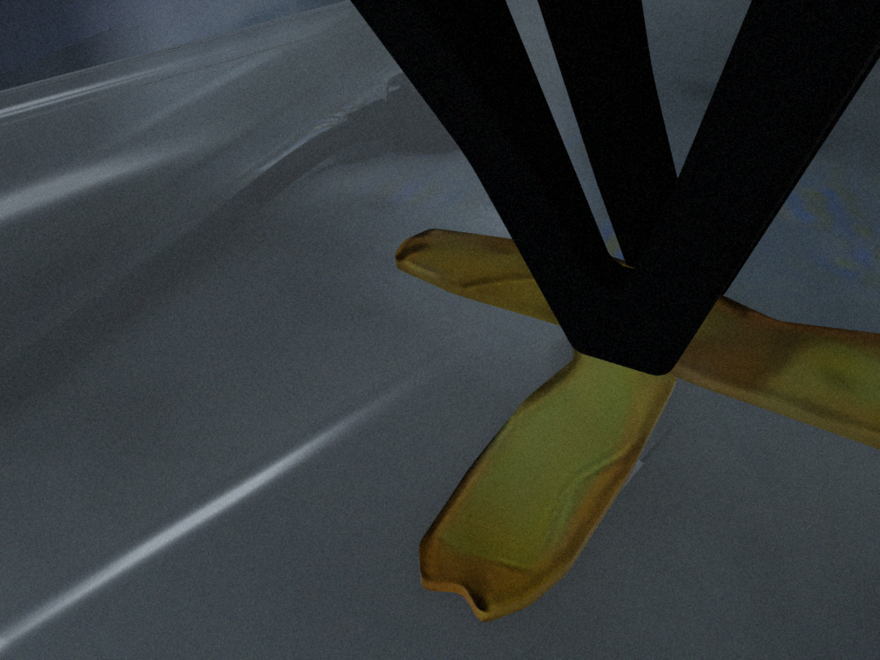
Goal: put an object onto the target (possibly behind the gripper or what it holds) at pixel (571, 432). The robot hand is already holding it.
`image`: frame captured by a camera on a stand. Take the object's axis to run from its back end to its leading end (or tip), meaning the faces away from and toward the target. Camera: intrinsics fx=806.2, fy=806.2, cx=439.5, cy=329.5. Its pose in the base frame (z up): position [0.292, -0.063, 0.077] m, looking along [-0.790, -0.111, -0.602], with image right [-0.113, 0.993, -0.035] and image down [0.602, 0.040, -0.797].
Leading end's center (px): (625, 311)
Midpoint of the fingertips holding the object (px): (650, 321)
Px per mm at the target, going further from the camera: 4.0
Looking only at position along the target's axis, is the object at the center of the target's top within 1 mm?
No
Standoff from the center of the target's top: 27 mm
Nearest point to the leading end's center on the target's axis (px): (582, 304)
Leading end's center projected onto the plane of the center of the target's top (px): (609, 439)
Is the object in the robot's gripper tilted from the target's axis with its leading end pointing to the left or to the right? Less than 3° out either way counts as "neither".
neither
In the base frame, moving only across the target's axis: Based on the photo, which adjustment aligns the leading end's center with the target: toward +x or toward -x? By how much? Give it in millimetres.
1 mm -x
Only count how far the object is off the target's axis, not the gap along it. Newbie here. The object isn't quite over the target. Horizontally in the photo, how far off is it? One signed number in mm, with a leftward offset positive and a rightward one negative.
-7 mm
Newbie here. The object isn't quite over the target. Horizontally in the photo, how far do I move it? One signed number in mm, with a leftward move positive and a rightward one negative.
+7 mm
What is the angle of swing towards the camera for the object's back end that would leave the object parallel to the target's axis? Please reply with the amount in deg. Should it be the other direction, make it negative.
0
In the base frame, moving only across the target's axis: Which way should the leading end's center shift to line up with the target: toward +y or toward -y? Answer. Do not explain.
-y
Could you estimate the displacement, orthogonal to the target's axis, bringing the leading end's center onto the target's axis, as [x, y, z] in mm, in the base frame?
[-1.2, -6.5, 0.0]
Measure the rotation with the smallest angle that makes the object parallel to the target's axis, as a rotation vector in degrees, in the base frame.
[-1, 0, 0]
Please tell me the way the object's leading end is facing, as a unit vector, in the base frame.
[0.00, 0.03, -1.00]
